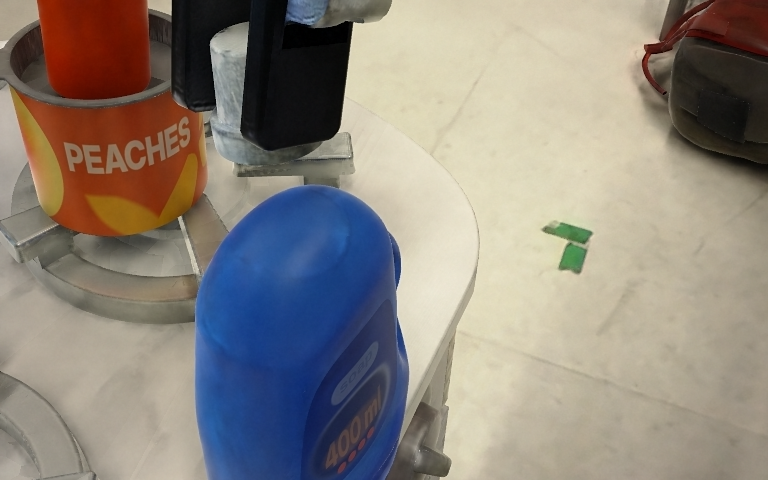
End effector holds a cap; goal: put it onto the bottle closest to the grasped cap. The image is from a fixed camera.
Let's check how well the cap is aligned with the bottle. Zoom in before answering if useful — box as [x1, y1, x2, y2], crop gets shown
[130, 70, 370, 310]
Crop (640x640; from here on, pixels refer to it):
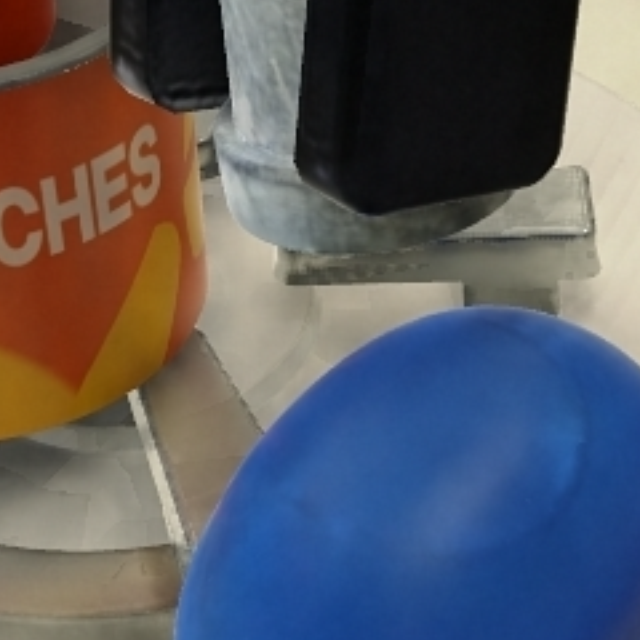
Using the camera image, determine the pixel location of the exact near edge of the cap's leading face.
[379, 256]
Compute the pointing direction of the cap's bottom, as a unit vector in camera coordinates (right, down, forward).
[0.08, 0.82, 0.57]
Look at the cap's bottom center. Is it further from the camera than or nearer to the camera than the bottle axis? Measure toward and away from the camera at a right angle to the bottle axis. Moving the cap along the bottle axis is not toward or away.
Further
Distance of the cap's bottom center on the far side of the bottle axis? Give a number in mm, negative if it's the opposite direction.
4.8
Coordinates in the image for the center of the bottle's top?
[460, 372]
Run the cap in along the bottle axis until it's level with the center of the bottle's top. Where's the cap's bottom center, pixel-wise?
[391, 340]
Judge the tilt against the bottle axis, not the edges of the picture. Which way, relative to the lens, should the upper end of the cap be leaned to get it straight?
Toward the lens
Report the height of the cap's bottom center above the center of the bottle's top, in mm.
18.2
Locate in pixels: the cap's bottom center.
[378, 181]
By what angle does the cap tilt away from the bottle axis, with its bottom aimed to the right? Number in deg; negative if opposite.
4
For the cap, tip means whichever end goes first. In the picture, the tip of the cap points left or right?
right
